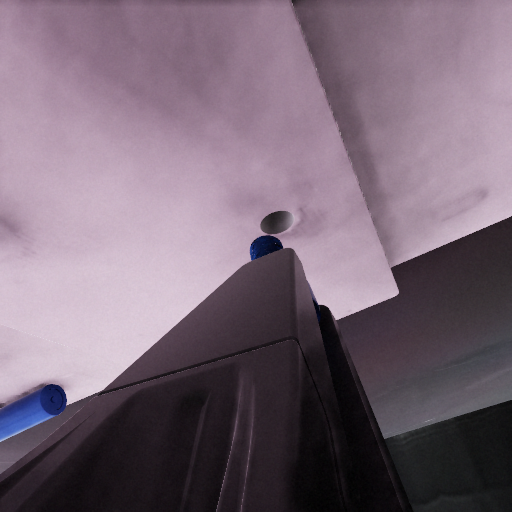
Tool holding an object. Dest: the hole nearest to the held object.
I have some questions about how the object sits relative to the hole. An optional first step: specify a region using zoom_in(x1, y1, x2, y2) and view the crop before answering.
zoom_in(170, 170, 310, 310)
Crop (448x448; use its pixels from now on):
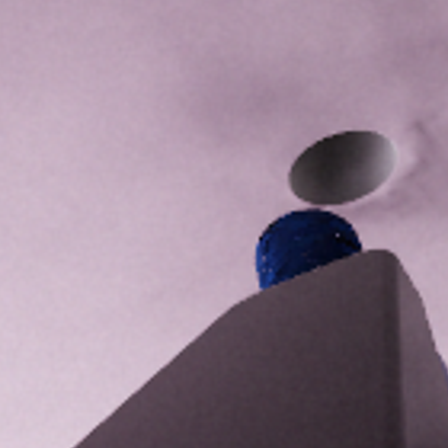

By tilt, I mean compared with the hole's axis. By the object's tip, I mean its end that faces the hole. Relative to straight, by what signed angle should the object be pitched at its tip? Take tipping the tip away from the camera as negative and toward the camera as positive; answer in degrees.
+25.8°

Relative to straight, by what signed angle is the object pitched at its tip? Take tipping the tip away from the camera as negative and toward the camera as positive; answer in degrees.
-25.8°

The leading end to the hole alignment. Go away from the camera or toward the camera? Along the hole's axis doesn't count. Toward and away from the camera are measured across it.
Away
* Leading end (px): (306, 252)
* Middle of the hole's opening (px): (343, 170)
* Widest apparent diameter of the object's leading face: 107 px
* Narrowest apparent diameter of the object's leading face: 93 px
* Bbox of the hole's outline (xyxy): [290, 132, 396, 205]
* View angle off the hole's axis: 52.0°
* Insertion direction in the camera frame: [-0.22, -0.79, 0.57]
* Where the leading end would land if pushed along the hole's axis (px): (280, 164)
